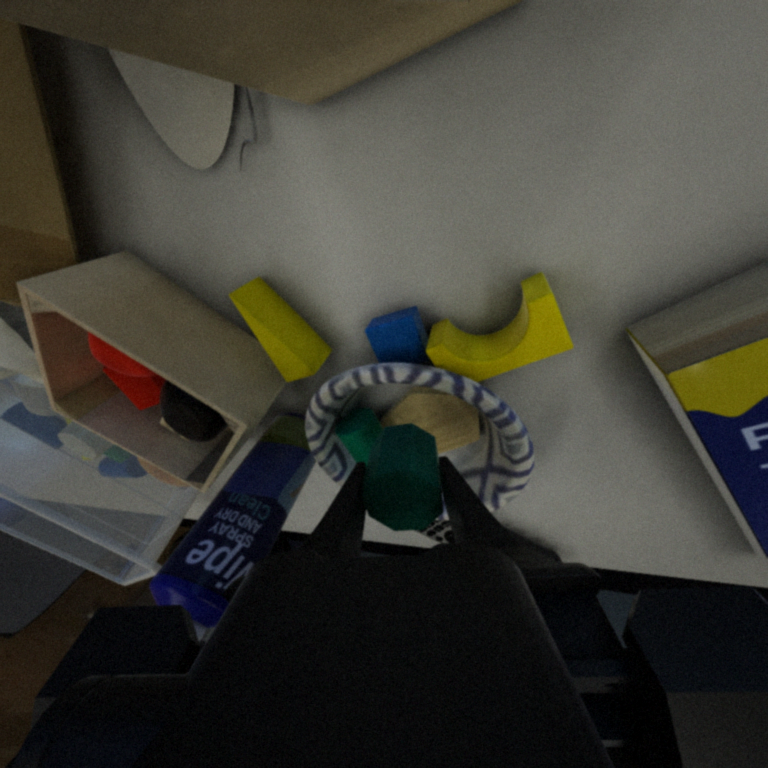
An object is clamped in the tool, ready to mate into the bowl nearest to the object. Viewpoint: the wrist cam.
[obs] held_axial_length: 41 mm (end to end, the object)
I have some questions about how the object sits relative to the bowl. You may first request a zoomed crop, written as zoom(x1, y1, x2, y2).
zoom(200, 130, 660, 590)
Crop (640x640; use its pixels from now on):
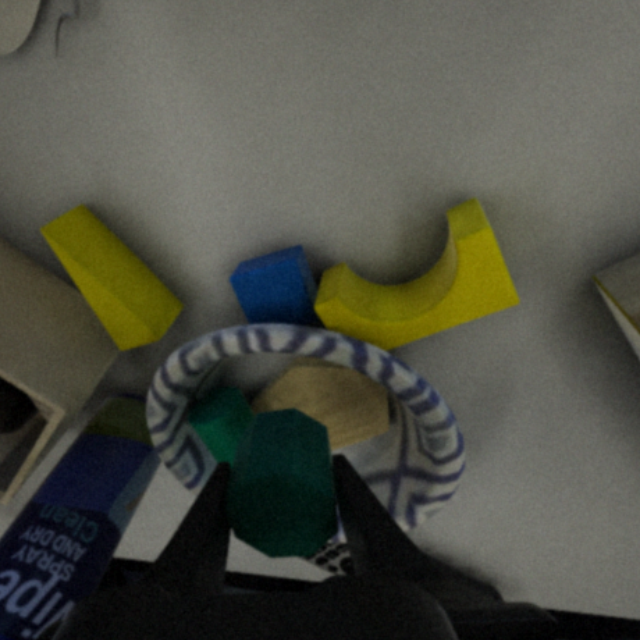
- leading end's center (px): [285, 446]
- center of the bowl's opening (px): [288, 459]
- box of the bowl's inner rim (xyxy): [163, 353, 435, 534]
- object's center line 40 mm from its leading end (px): [282, 520]
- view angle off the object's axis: 38 deg
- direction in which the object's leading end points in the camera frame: [0.09, -0.42, 0.90]
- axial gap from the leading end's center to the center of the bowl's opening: 0.009 m
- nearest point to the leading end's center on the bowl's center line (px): [285, 475]
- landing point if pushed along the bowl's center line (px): [288, 430]
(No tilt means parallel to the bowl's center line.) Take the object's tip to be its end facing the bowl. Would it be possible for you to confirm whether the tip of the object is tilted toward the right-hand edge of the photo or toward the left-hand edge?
It is tilted toward the left-hand edge.
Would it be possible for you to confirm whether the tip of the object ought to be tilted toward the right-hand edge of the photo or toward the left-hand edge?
It ought to be tilted toward the right-hand edge.
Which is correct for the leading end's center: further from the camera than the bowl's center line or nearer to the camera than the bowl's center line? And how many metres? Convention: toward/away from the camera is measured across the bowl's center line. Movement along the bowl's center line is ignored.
nearer, 0.021 m
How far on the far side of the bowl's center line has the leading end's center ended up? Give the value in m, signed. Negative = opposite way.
-0.021
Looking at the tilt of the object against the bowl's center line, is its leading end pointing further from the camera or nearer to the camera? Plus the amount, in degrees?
further, 14 deg
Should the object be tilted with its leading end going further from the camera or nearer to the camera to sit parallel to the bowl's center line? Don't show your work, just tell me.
nearer
